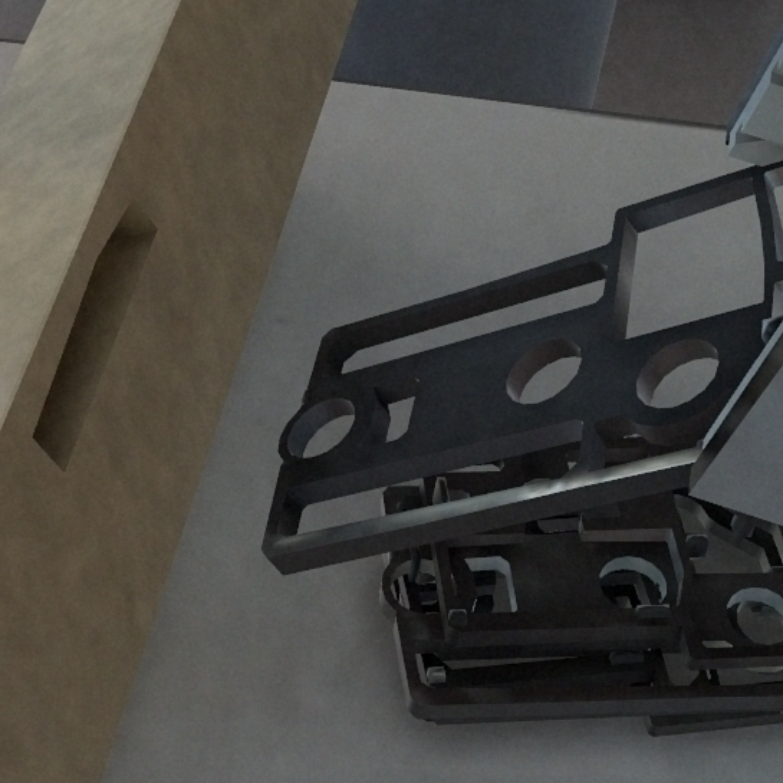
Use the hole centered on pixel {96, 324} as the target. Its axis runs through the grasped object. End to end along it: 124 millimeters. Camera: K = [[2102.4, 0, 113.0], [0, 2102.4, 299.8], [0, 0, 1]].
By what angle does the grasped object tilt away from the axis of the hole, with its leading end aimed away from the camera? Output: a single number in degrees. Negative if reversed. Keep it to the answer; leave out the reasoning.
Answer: 0

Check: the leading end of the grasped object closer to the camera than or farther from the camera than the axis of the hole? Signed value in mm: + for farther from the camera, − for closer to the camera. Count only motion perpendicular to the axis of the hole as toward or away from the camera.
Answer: 16.4

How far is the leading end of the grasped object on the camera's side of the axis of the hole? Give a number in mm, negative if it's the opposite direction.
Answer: -16.4

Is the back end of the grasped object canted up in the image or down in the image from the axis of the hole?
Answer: Up

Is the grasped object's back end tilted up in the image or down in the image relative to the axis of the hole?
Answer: Up
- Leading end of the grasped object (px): (285, 451)
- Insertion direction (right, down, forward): [-0.79, 0.22, 0.57]
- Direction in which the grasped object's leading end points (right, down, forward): [-0.78, 0.26, 0.57]
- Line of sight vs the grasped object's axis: 58°
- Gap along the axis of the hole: 12.3 mm
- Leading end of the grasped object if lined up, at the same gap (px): (177, 302)
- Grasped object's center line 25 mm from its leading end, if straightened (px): (461, 415)
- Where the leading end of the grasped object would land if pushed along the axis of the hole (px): (205, 468)
